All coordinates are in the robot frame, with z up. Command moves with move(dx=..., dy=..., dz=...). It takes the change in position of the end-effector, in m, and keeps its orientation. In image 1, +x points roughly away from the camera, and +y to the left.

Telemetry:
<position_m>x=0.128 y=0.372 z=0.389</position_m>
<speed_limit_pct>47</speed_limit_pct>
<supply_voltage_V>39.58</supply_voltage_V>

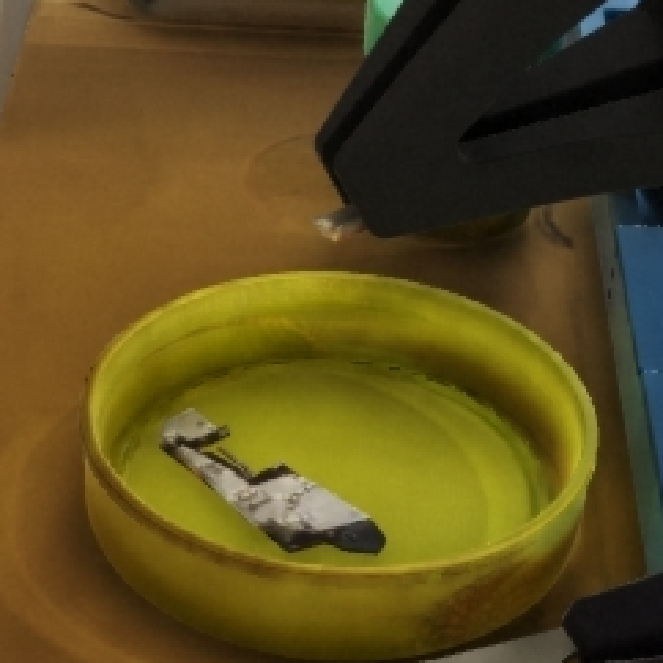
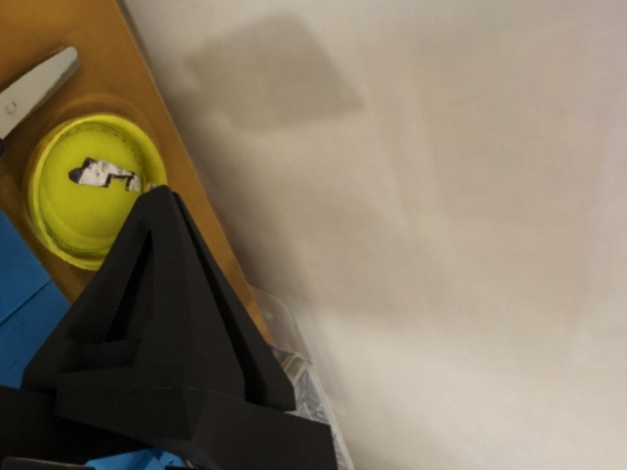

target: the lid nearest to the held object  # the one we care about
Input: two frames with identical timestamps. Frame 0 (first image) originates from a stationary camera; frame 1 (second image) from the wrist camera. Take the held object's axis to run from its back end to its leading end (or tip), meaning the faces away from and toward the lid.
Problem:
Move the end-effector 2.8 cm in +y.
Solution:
move(dx=0.000, dy=0.028, dz=0.000)
